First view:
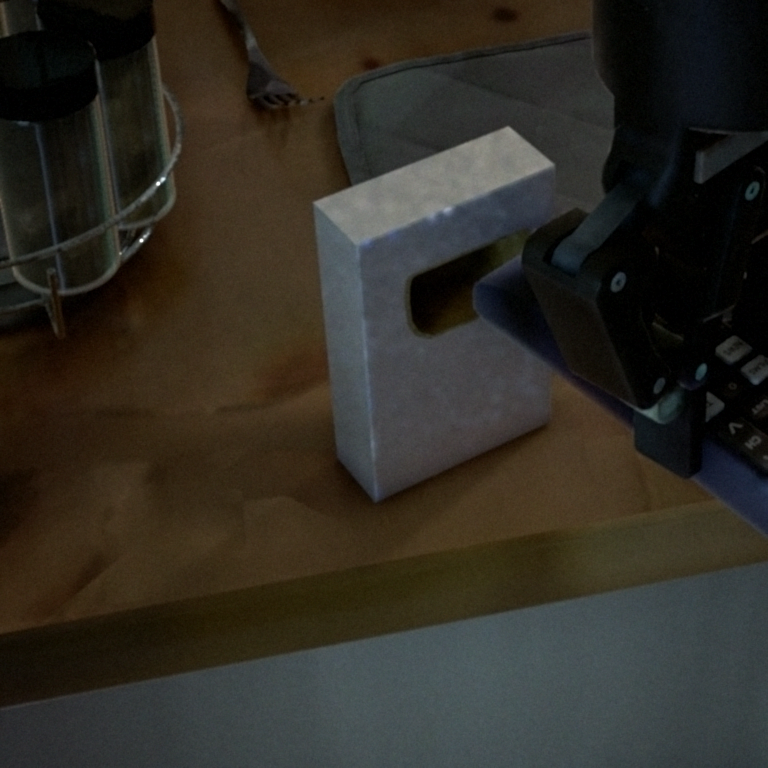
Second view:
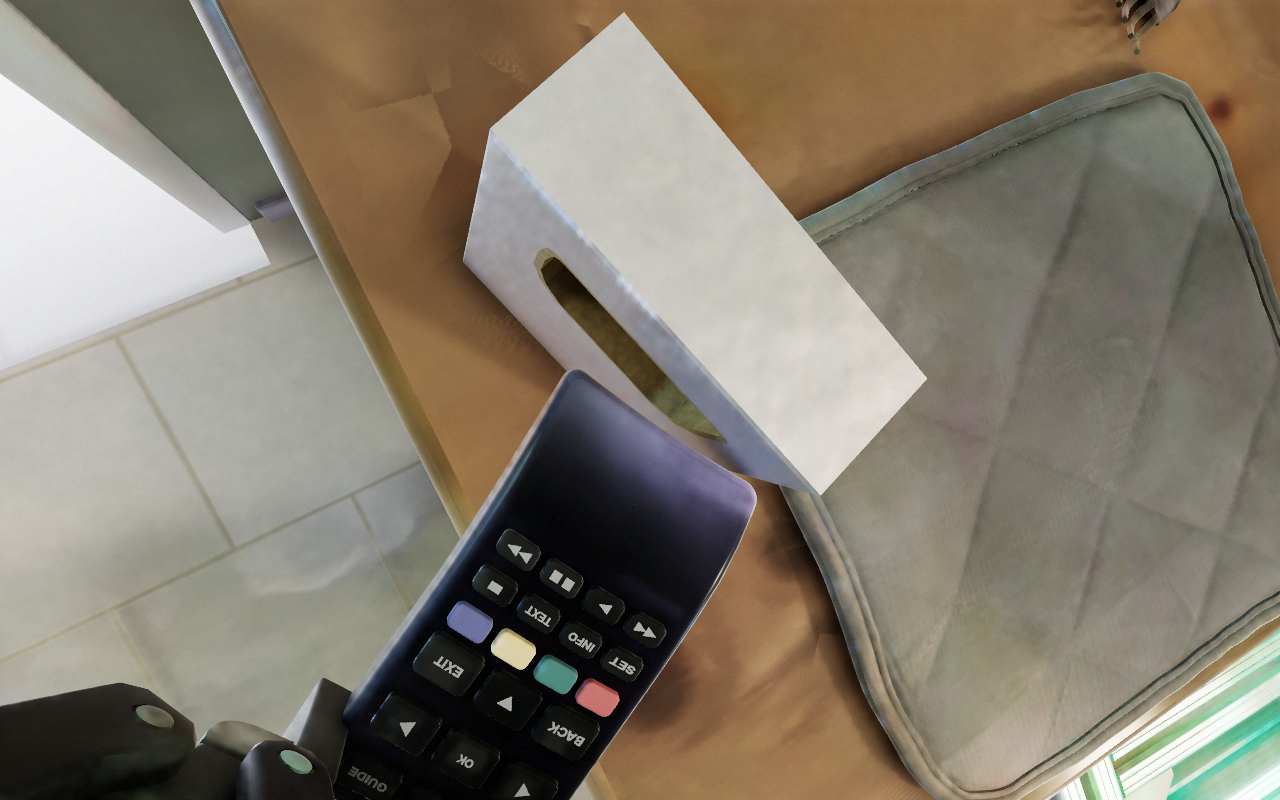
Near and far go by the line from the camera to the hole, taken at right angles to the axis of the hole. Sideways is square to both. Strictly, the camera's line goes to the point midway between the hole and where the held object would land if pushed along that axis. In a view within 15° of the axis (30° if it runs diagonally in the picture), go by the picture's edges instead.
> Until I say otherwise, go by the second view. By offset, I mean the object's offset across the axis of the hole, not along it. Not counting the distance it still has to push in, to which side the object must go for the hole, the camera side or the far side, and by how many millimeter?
To the far side, 1.9 mm.
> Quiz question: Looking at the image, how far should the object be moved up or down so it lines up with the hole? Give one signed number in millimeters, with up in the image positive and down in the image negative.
+16.3 mm
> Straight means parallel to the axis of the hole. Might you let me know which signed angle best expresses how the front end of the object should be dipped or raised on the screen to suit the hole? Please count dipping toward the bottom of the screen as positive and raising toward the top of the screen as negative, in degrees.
+10°
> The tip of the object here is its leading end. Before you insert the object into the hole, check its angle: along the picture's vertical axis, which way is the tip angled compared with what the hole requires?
Up
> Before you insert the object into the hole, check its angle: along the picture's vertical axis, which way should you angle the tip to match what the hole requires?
Down
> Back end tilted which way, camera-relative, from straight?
Away from the camera.
